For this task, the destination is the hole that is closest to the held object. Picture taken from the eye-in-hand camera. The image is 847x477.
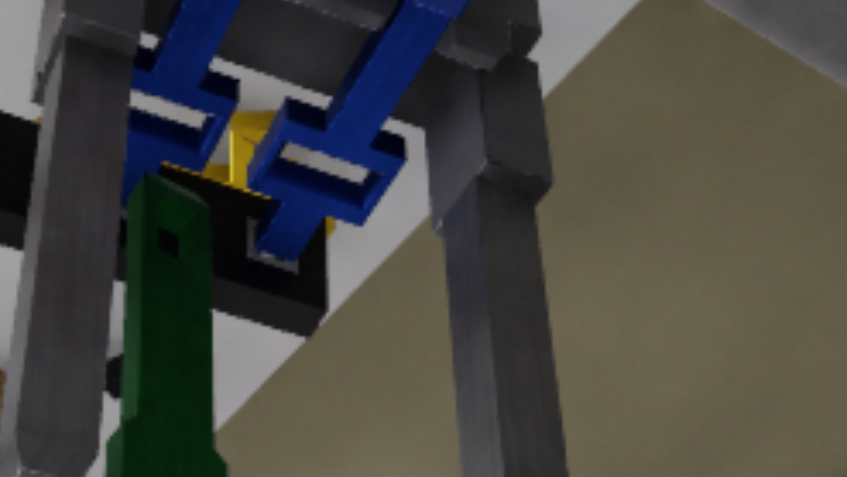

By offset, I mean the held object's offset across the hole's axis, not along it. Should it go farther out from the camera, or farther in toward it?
Farther out from the camera, 2 mm.
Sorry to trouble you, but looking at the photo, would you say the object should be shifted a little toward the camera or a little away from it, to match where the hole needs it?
away
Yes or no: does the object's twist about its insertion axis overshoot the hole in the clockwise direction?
Yes
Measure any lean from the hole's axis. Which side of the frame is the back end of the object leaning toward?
Right
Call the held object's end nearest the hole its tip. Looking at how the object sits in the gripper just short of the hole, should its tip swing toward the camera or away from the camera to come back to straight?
Its tip should swing 6° toward the camera.
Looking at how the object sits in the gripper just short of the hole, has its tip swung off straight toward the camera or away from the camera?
Its tip has swung 6° away from the camera.
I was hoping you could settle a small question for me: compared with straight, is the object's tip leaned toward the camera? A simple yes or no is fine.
No
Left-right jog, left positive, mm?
3 mm
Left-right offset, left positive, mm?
-3 mm
